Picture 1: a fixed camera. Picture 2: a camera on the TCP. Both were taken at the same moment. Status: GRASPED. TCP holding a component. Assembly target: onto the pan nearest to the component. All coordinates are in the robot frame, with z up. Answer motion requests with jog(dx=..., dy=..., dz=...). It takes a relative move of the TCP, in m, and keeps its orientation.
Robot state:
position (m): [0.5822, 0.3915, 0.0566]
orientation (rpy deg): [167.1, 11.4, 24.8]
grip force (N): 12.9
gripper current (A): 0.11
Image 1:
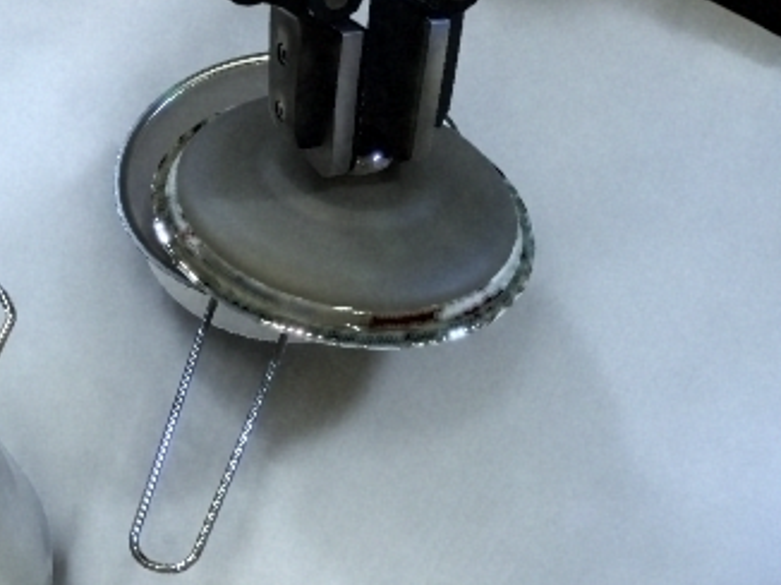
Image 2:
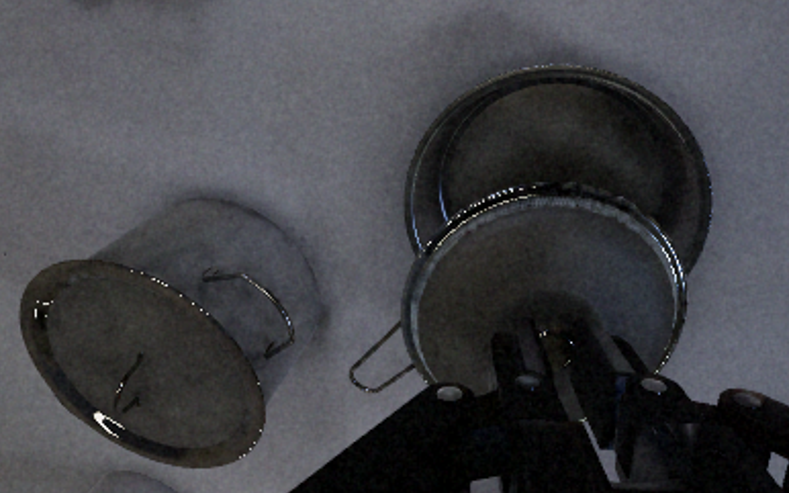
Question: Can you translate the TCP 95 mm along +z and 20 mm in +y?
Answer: jog(dx=0.0000, dy=0.0200, dz=0.0950)
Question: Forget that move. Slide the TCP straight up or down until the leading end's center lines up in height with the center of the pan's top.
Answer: jog(dx=0.0000, dy=0.0000, dz=-0.0132)
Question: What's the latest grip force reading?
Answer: 12.9 N
